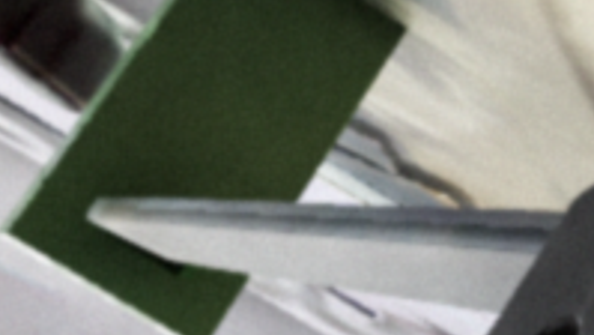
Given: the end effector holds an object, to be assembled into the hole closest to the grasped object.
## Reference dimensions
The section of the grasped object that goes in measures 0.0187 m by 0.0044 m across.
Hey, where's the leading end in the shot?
[135, 229]
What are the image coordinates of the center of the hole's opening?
[153, 240]
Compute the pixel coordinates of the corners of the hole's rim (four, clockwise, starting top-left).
[115, 197], [209, 254], [190, 283], [95, 226]
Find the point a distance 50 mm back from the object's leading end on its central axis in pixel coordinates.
[214, 238]
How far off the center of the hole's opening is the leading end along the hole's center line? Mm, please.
Unclear from nearly end-on: roughly 0 to 27 mm. A look from the side would help.
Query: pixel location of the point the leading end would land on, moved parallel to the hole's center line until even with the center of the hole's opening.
[130, 229]
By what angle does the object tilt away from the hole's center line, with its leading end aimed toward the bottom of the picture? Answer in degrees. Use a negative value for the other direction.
-1.5
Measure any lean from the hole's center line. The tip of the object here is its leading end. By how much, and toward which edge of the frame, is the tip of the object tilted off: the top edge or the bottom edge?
1.5° toward the top edge
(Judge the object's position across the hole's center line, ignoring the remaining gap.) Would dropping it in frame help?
Yes
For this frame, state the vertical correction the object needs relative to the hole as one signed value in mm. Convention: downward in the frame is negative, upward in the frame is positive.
-2.0 mm
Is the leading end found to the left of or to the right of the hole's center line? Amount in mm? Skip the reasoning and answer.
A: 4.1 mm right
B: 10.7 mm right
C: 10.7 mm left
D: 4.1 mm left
D
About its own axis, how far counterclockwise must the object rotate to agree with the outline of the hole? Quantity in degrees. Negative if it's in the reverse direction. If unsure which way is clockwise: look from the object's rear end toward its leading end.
-4.6
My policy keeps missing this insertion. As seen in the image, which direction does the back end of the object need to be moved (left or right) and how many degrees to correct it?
Left, 5.5 degrees
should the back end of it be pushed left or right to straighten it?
left
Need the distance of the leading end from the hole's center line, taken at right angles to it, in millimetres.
4.6 mm
